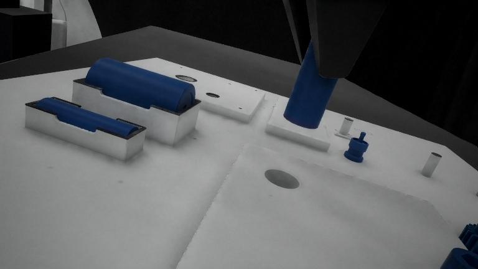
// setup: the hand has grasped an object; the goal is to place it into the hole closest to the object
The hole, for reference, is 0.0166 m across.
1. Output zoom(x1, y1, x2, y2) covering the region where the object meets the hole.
zoom(210, 60, 390, 240)
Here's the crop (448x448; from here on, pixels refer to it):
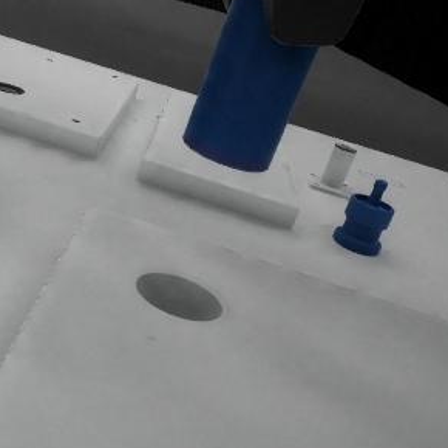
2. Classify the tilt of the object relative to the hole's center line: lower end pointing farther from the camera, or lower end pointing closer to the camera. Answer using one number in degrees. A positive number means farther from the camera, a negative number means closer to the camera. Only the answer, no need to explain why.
-1.2
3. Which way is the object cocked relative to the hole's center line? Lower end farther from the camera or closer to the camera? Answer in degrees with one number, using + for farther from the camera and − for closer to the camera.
-1.2
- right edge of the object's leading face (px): [267, 171]
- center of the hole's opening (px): [179, 295]
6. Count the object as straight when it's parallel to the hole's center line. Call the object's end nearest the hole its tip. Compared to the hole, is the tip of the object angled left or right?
Left.
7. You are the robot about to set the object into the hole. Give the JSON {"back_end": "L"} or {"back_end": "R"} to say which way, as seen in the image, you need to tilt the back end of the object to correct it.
{"back_end": "L"}
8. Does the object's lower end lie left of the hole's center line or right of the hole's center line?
left
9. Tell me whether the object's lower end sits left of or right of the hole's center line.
left
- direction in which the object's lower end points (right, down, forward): [-0.30, 0.90, 0.33]
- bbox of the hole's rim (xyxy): [137, 272, 222, 320]
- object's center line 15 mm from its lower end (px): [255, 75]
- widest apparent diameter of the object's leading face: 92 px
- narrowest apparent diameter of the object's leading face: 21 px
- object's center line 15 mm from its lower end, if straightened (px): [252, 74]
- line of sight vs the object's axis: 76.8°
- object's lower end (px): [224, 154]
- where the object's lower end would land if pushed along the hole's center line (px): [175, 290]
